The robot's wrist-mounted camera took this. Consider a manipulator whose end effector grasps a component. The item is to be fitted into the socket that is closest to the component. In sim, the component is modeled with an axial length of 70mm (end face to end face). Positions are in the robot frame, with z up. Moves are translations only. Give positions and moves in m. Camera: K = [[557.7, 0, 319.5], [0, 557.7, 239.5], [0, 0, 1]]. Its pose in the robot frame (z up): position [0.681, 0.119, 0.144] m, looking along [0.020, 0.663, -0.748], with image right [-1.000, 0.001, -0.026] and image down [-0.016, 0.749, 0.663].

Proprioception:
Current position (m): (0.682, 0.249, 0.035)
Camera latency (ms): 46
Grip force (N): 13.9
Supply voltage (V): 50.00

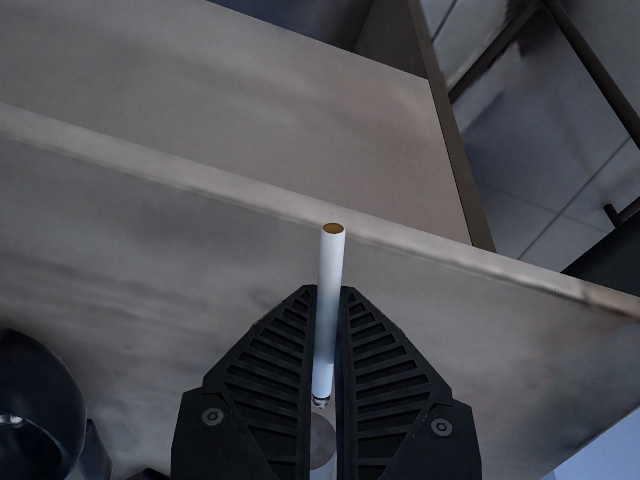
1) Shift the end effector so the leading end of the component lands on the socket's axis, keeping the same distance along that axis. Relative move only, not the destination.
(0.004, 0.000, 0.000)
